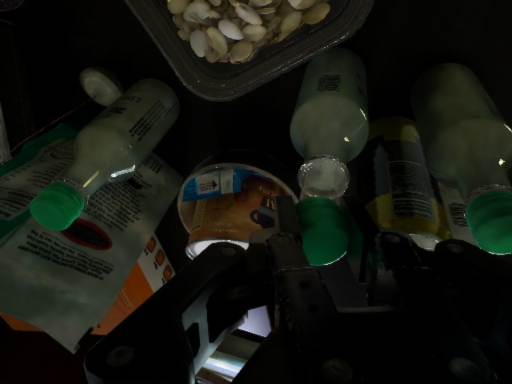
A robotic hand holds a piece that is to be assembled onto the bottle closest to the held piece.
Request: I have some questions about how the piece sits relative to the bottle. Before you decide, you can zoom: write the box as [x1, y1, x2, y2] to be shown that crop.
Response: [260, 160, 360, 260]
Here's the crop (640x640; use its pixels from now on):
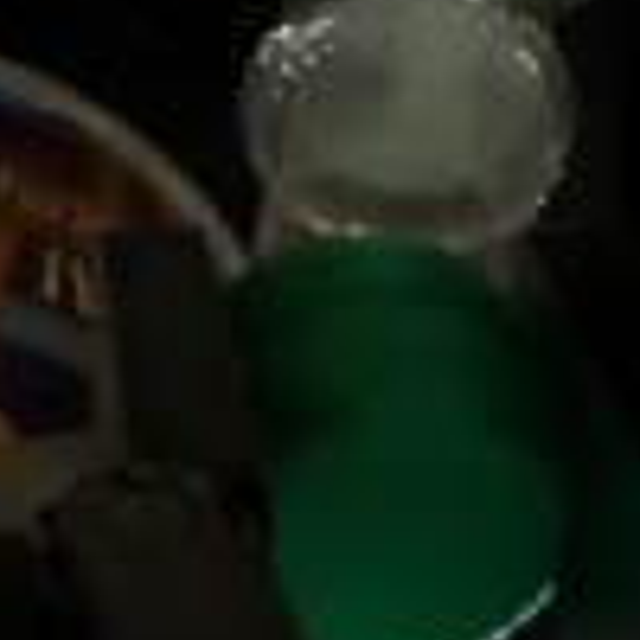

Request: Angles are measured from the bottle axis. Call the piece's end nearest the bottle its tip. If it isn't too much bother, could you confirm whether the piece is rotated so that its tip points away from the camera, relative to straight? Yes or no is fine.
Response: Yes

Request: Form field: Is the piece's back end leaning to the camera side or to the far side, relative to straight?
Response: The back end leans 4° to the camera side.

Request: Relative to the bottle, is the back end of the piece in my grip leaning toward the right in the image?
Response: Yes

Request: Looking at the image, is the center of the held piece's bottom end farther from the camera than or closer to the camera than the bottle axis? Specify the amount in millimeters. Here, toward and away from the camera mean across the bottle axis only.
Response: Farther, 1 mm

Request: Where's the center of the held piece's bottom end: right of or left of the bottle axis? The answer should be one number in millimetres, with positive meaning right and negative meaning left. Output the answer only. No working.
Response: -2
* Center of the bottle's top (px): (390, 246)
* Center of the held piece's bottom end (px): (348, 375)
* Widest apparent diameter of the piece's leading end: 352 px
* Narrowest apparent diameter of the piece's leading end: 271 px
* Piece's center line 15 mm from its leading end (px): (382, 514)
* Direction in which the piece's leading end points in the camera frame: [-0.03, -0.56, 0.83]

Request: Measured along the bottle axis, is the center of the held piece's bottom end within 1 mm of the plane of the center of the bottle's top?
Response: No
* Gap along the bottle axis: 14 mm
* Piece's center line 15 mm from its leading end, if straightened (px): (329, 522)
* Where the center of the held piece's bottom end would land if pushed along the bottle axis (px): (363, 253)
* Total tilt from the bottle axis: 14 deg
